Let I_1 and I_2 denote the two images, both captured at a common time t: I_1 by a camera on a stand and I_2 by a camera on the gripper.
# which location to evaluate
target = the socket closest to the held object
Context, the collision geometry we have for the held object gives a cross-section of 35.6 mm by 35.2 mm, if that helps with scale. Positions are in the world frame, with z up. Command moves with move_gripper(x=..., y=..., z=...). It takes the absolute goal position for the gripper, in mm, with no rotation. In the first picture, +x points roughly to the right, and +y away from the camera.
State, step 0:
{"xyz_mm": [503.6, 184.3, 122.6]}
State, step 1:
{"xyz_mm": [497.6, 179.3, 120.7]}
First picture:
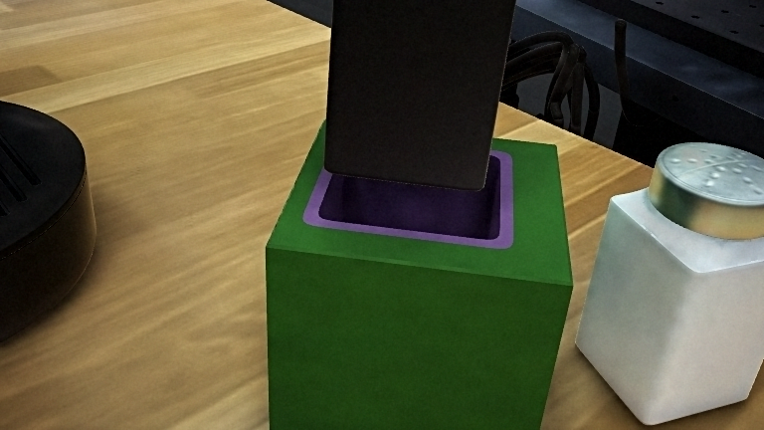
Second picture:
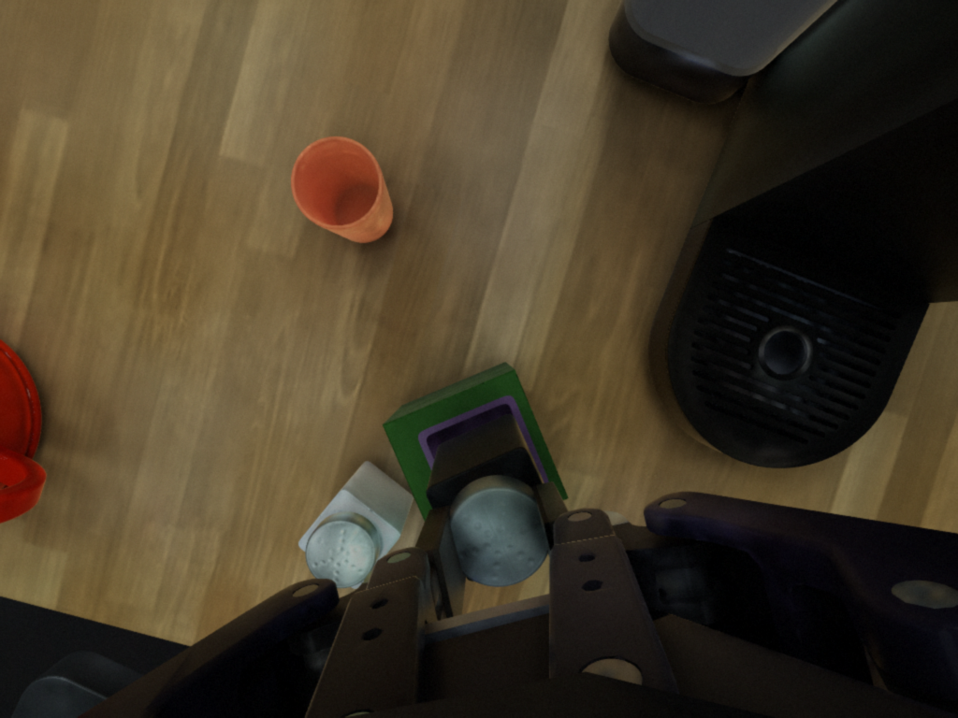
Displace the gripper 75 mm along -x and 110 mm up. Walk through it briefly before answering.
Now at [497.6, 179.3, 120.7]
Move by [-75.0, 0.0, 110.0]
x: 497.6 - 75.0 = 422.6
y: 179.3 + 0.0 = 179.3
z: 120.7 + 110.0 = 230.7
=> move_gripper(x=422.6, y=179.3, z=230.7)
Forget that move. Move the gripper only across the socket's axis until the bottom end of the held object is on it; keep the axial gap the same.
move_gripper(x=500.2, y=178.5, z=120.7)
